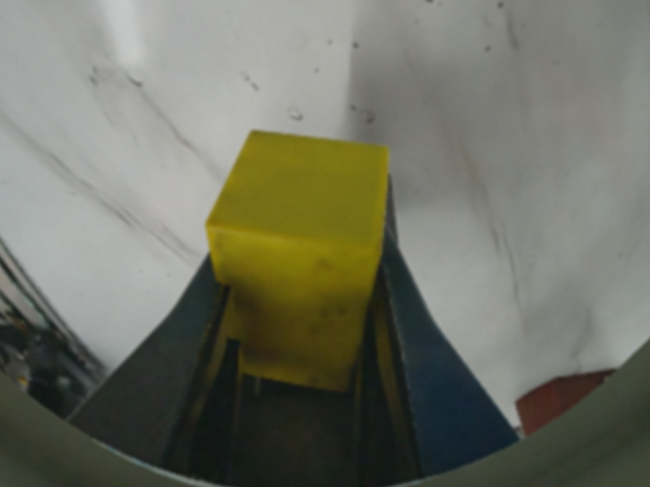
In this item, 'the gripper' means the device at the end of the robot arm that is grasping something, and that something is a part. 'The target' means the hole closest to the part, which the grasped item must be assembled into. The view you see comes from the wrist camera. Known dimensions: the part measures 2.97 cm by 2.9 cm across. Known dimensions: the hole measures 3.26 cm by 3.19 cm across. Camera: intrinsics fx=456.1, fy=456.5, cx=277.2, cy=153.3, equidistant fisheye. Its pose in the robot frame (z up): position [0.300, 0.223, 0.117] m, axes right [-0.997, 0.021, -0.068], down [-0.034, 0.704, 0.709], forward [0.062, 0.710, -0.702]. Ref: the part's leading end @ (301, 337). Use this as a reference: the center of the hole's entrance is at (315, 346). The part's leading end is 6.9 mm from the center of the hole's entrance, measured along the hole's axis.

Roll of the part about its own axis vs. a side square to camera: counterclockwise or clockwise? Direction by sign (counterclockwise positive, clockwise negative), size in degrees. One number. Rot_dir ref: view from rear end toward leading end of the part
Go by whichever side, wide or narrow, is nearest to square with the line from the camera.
-10
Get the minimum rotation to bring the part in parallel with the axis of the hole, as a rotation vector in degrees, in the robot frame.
[-7, 0, -1]
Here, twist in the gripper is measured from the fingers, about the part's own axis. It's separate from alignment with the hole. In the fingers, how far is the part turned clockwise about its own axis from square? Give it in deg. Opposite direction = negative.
9
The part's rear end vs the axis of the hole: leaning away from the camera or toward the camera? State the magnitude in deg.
away, 7°
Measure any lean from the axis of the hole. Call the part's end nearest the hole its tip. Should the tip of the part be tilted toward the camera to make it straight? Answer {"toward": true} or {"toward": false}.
{"toward": false}
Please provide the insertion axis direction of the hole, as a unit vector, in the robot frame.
[0.00, 1.00, 0.00]
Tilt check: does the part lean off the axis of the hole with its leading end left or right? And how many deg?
right, 1°
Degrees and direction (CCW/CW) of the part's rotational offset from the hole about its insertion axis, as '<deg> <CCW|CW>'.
9 CW
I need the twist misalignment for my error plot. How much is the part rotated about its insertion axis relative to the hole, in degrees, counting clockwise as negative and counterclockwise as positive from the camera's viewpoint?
-9°
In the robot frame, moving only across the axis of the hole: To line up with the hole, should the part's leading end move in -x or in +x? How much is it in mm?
-x, 4.4 mm
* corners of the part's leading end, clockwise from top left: (262, 287), (360, 303), (346, 393), (234, 372)
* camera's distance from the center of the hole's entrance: 13.5 cm
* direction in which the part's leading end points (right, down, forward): [0.02, 0.79, 0.61]
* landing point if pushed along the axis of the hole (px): (300, 346)
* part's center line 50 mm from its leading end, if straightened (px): (307, 236)
